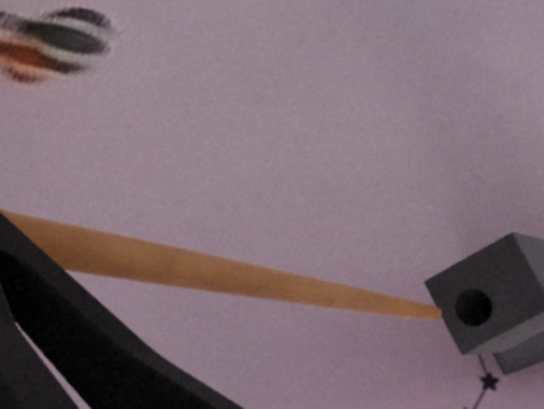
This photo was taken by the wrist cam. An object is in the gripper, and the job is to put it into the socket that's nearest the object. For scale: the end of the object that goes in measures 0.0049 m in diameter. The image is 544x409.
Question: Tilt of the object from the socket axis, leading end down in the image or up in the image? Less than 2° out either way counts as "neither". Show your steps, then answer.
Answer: Leading end at x=436, y=314
50 mm back along its center line: x=362, y=300
If it were straight, that would be at x=366, y=312
The difference has a component of 12.1 px up in the image
At about 4.33 px/mm, that's 12.1 / 4.33 = 2.8 mm
Its tail end leans asin(2.8 / 50) = 3° that way, so its leading end points down in the image
Answer: down
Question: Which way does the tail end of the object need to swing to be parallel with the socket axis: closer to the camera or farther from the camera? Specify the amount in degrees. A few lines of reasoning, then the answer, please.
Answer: If it were straight, the object would be seen about 19° from end-on
It's seen about 20° from end-on
Its tail end leans 20 - 19 = 1° farther from the camera, so its leading end points closer to the camera
Answer: 1° closer
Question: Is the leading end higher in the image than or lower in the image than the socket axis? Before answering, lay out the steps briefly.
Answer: Leading end at x=436, y=314, socket at x=473, y=307
Gap along the axis ≈ 13.0 mm
Pushed straight in, it lands at x=451, y=314
Its miss has a component of 7.4 px down in the image
Scale that way ≈ 3.65 px/mm
Offset = 7.4 / 3.65 = 2.0 mm
Answer: lower
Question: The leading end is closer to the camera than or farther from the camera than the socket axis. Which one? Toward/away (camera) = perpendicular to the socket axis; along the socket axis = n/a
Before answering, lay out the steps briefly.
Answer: Leading end at x=436, y=314, socket at x=473, y=307
Gap along the axis ≈ 13.0 mm
Pushed straight in, it lands at x=451, y=314
Its miss has a component of 21.5 px farther from the camera
Scale that way ≈ 3.51 px/mm
Offset = 21.5 / 3.51 = 6.1 mm
Answer: farther
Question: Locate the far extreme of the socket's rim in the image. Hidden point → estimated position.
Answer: x=454, y=307
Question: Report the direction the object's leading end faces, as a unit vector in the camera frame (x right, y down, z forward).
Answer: [0.51, 0.20, 0.84]
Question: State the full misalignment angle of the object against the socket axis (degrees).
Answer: 3
